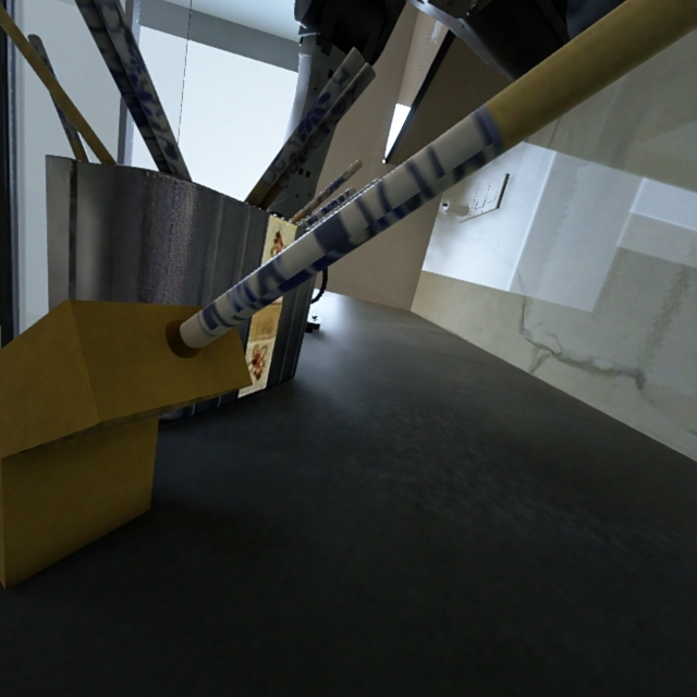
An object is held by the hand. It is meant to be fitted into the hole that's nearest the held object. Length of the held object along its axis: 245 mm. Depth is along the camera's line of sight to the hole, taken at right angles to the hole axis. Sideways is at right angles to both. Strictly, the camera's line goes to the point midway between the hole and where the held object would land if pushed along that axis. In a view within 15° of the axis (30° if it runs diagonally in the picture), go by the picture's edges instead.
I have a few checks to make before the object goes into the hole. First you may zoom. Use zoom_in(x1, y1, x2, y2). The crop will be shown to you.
zoom_in(120, 260, 280, 420)
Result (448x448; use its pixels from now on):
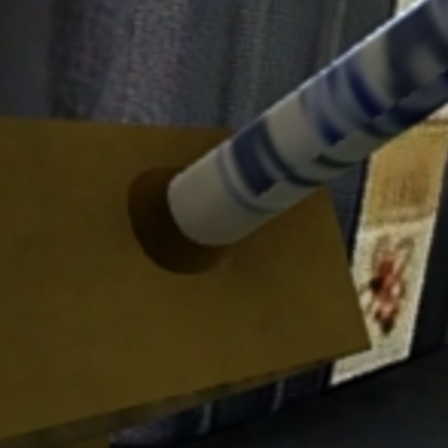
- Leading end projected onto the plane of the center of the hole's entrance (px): (183, 222)
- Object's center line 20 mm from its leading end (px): (364, 102)
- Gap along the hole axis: 2.6 mm
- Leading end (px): (202, 212)
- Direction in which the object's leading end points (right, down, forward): [-0.81, 0.39, 0.43]

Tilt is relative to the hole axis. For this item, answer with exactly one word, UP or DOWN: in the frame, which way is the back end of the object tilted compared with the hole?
UP

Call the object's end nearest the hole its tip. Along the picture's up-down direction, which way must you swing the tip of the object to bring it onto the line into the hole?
Upward

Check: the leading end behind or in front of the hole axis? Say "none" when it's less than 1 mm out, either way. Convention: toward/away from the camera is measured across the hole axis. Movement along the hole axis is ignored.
none
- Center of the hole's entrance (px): (184, 219)
